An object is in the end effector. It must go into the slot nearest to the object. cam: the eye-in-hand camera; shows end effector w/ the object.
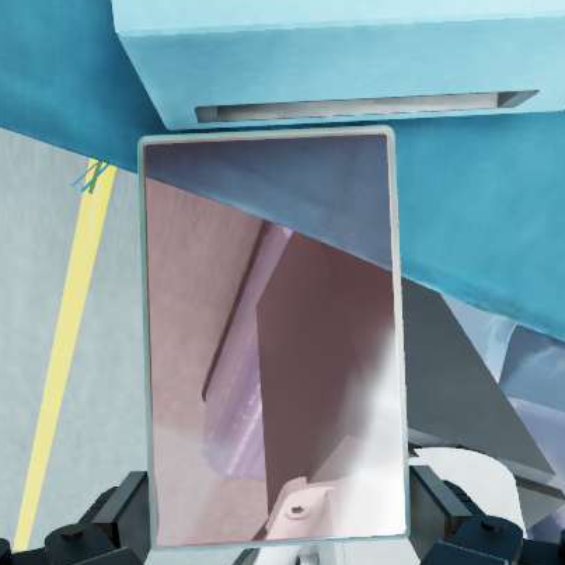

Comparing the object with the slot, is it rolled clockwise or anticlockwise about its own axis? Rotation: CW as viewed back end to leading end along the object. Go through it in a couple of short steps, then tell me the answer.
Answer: Across its leading end, its midline runs from (140, 139) to (389, 127)
Matched to the slot, that would run from (139, 137) to (387, 129)
So it's rolled about 2° anticlockwise
So: Anticlockwise

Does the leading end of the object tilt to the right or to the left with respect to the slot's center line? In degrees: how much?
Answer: Left, 1 degree

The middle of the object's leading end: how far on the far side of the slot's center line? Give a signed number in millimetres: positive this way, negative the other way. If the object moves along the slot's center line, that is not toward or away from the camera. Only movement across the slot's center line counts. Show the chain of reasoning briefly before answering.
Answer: Leading end at (264, 133), slot at (363, 107)
Gap along the axis ≈ 2.0 mm
Pushed straight in, it lands at (263, 125)
Its miss has a component of 8.8 px further from the camera
Scale that way ≈ 1.26 px/mm
Offset = 8.8 / 1.26 = 7.0 mm
So: 7.0

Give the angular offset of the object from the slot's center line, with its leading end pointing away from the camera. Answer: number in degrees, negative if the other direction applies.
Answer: 11

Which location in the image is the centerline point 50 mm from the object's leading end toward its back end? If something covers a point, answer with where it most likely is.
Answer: (270, 303)

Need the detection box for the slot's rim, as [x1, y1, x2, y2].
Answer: [214, 91, 520, 121]

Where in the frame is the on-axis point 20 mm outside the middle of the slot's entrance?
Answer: (363, 186)

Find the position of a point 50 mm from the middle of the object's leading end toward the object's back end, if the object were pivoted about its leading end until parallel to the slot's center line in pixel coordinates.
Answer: (272, 306)
